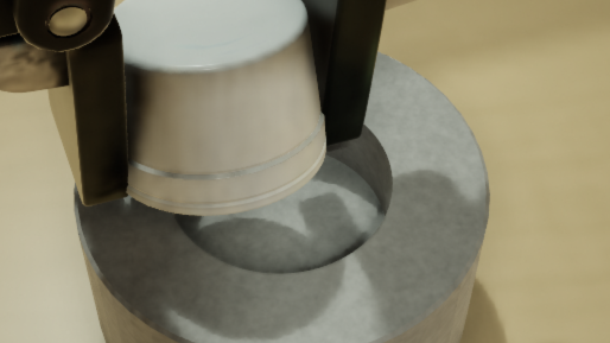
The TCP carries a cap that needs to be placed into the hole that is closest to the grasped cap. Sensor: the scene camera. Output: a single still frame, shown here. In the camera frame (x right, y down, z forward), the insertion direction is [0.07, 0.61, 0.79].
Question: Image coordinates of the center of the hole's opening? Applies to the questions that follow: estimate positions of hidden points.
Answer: (278, 178)

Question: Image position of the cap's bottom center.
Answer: (217, 153)

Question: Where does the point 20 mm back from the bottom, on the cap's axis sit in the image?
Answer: (205, 36)

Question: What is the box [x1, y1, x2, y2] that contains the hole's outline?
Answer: [166, 94, 391, 273]

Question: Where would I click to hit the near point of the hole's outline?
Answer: (284, 273)

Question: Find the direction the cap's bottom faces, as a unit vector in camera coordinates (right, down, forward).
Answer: [0.11, 0.83, 0.55]

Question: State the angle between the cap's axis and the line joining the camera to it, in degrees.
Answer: 57°

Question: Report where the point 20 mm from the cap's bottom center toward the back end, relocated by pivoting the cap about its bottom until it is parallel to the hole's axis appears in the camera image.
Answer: (211, 63)

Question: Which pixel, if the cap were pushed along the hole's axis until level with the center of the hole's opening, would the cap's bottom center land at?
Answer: (220, 194)

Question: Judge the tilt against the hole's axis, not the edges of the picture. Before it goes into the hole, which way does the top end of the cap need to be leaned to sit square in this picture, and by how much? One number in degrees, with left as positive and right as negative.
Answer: -2°

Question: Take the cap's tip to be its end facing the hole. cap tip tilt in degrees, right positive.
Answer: 2

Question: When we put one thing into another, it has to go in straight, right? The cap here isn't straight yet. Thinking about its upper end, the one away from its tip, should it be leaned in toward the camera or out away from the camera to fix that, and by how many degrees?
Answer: In toward the camera, 18 degrees.

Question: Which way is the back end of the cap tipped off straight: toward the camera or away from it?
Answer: The back end is tipped away from the camera.

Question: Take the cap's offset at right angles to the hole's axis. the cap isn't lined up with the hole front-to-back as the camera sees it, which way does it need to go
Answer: back, away from the camera

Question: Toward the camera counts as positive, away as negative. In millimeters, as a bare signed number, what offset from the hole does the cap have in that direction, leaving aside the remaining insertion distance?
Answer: 2.6

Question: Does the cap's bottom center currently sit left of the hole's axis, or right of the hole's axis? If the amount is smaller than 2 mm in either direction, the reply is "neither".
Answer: Left
